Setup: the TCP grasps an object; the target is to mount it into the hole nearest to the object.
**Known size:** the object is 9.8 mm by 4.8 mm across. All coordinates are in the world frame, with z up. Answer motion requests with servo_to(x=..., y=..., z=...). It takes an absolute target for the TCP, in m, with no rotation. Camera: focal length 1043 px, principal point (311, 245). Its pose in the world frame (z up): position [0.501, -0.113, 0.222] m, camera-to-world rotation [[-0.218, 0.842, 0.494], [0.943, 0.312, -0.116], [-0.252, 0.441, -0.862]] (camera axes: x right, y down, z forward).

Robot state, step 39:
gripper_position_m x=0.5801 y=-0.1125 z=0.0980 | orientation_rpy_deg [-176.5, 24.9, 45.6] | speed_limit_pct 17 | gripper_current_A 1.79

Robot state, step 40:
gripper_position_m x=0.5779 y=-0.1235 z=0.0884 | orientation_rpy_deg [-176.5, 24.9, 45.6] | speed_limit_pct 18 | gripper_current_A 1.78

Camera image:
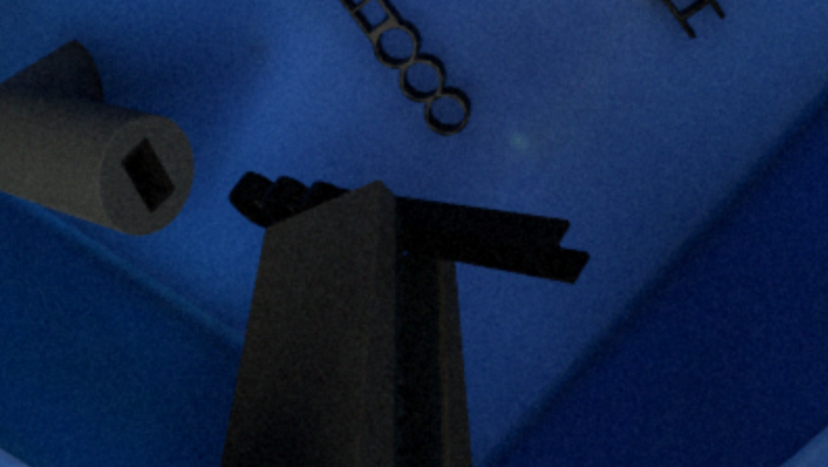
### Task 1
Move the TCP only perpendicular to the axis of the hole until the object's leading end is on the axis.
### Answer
servo_to(x=0.5769, y=-0.1258, z=0.0920)
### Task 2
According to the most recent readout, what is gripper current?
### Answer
1.78 A
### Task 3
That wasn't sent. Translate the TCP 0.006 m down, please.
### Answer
servo_to(x=0.5779, y=-0.1235, z=0.0824)
